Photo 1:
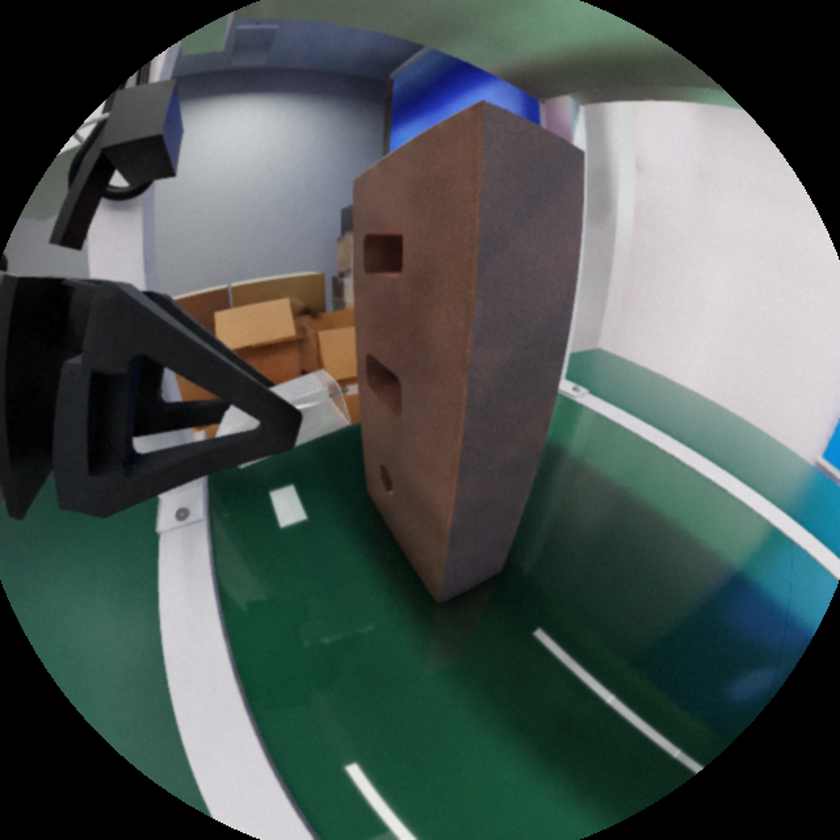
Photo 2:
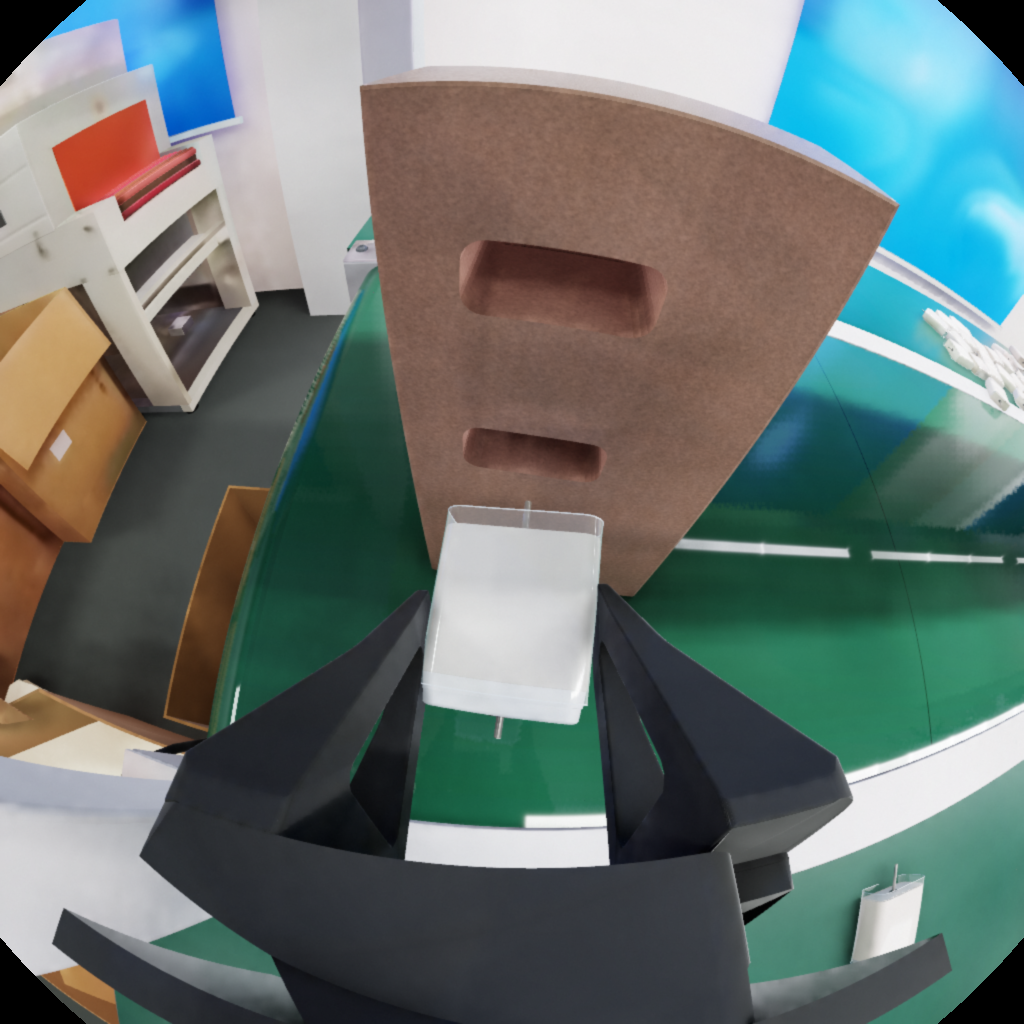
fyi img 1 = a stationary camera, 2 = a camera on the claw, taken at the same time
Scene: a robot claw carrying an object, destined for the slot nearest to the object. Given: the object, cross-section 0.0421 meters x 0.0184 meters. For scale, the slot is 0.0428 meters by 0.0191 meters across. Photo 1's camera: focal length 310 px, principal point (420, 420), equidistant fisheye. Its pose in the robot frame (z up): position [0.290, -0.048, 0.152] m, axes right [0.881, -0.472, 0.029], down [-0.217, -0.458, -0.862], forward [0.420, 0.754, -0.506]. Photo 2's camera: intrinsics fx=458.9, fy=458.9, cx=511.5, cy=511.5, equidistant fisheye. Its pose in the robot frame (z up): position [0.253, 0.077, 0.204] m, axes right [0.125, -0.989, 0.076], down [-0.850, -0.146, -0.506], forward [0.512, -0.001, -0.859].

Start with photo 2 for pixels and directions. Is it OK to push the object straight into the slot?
Not yet. Tilt the object's tail end 9° nearer to the camera, pivoting on its leading end. Twist it 10° clockwise, as seen from its tail end. Then guide it straight in.
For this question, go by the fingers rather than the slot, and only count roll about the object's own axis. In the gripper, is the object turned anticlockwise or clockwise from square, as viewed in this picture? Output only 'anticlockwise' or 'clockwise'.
anticlockwise
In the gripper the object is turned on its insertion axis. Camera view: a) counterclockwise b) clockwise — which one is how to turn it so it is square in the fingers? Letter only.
b
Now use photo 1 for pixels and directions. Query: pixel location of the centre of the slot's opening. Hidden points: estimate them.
(381, 382)
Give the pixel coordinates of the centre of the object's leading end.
(348, 389)
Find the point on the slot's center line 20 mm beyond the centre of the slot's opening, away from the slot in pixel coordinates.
(339, 391)
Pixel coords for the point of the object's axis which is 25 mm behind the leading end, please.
(294, 409)
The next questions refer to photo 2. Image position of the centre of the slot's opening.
(533, 456)
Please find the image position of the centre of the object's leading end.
(528, 501)
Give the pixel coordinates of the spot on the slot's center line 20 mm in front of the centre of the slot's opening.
(526, 513)
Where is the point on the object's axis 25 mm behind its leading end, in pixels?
(517, 589)
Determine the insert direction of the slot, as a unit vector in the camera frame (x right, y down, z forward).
[0.13, -0.85, 0.51]
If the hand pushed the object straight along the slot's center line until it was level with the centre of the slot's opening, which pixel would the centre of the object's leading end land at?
(534, 456)
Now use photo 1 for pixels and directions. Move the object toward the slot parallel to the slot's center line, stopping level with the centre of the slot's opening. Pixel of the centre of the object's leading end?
(381, 382)
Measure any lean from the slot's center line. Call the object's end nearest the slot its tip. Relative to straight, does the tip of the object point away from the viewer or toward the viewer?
toward
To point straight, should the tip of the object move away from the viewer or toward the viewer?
away
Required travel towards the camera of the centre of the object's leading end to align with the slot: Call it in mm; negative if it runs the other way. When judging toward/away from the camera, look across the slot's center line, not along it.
0
